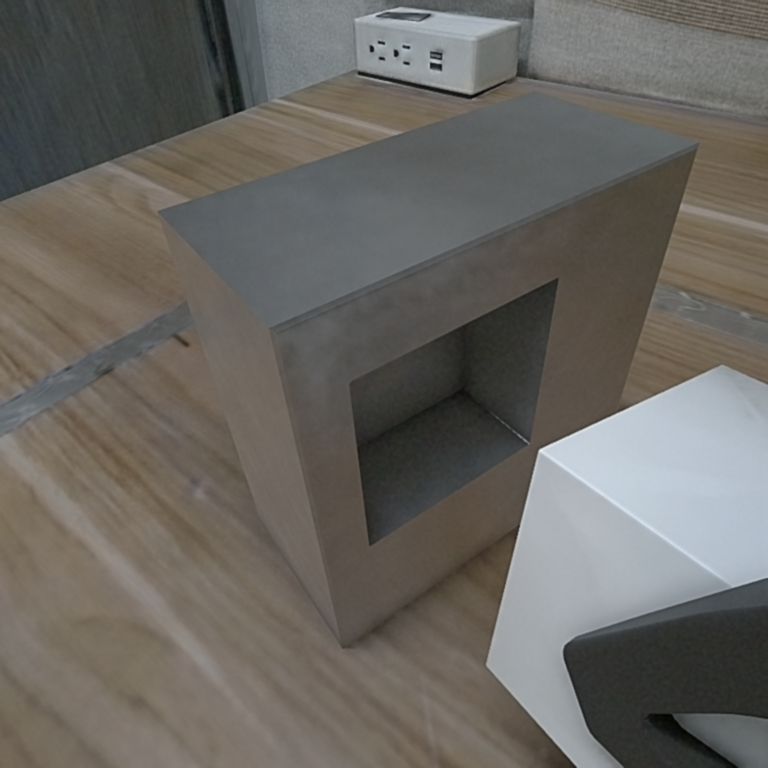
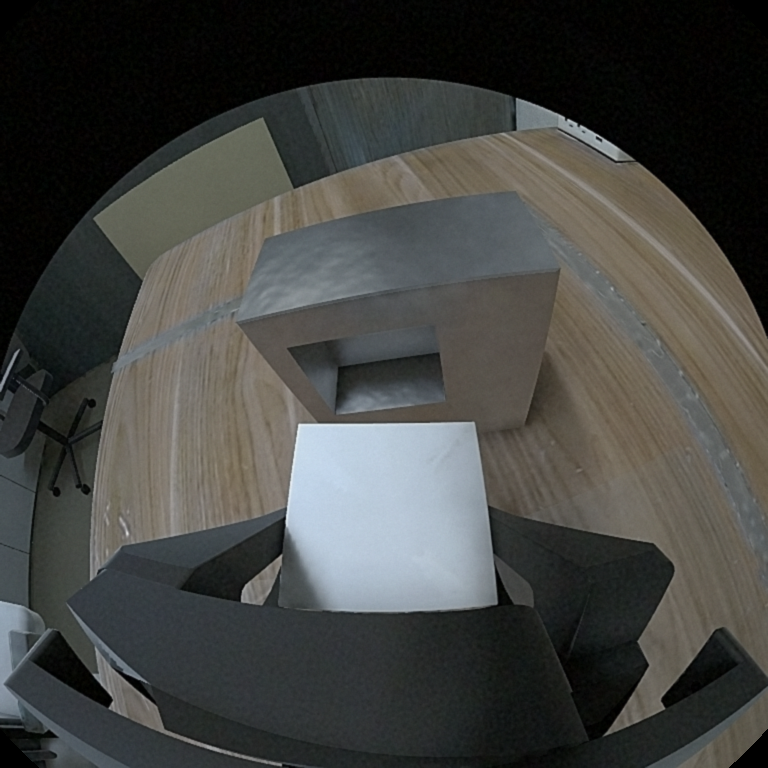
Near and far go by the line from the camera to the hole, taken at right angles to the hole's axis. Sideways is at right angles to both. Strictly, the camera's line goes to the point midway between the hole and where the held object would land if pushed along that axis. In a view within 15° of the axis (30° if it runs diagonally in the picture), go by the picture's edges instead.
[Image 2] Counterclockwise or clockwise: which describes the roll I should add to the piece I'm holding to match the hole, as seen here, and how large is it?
Counterclockwise, 12°.
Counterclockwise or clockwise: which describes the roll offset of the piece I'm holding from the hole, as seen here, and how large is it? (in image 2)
Clockwise, 12°.
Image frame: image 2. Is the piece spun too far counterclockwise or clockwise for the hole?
Clockwise
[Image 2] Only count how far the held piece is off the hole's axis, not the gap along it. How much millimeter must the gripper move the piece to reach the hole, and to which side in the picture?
4.2 mm to the left
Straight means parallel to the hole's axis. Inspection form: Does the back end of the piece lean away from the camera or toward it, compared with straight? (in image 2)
The back end leans 6° toward the camera.
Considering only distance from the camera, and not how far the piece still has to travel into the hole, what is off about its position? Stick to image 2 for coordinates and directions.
It is too close to the camera
